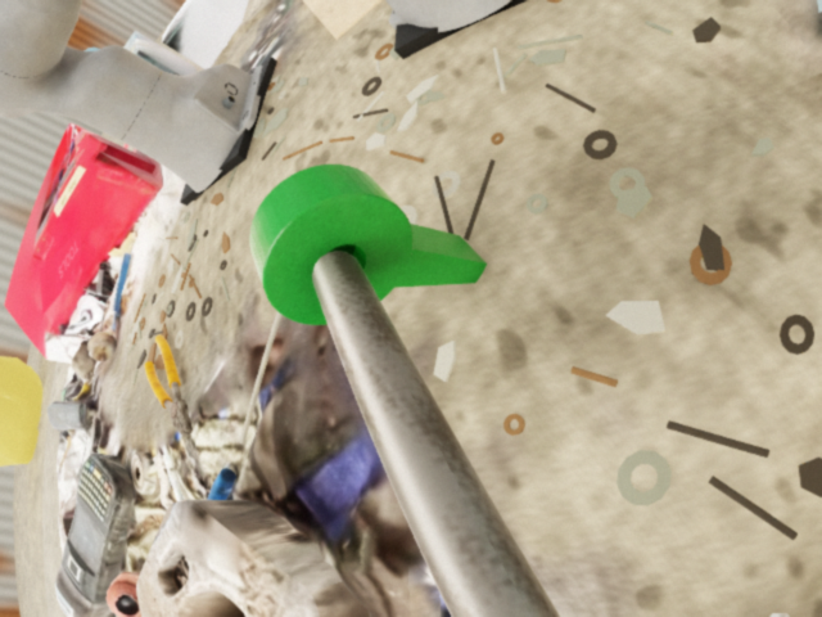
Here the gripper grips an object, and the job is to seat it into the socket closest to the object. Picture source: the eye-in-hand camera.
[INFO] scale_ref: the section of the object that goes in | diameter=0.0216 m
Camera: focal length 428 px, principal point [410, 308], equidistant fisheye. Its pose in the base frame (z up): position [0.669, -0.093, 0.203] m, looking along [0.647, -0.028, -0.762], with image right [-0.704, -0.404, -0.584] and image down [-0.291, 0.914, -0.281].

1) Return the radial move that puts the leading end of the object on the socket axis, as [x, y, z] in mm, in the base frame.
[-1.0, -2.1, -3.7]
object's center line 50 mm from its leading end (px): [369, 347]
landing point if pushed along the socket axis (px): [333, 267]
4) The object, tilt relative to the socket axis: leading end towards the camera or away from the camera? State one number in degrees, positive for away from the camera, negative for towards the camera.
9
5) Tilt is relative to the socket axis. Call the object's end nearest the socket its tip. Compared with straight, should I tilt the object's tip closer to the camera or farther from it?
Closer to the camera.
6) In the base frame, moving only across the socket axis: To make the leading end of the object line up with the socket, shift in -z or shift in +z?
-z
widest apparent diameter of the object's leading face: 48 px
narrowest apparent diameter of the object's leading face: 39 px
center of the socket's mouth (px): [342, 266]
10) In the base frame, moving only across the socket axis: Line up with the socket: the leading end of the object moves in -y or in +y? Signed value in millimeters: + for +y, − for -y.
-2.1
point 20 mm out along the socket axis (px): [359, 294]
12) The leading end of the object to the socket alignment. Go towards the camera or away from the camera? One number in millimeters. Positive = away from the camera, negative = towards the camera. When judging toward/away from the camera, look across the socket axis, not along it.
2.4
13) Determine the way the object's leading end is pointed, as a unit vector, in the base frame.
[0.90, -0.41, -0.16]
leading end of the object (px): [335, 270]
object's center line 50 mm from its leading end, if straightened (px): [384, 354]
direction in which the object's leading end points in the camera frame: [-0.37, -0.59, 0.72]
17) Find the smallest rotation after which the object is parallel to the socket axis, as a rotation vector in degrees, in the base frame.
[-4, -8, -1]
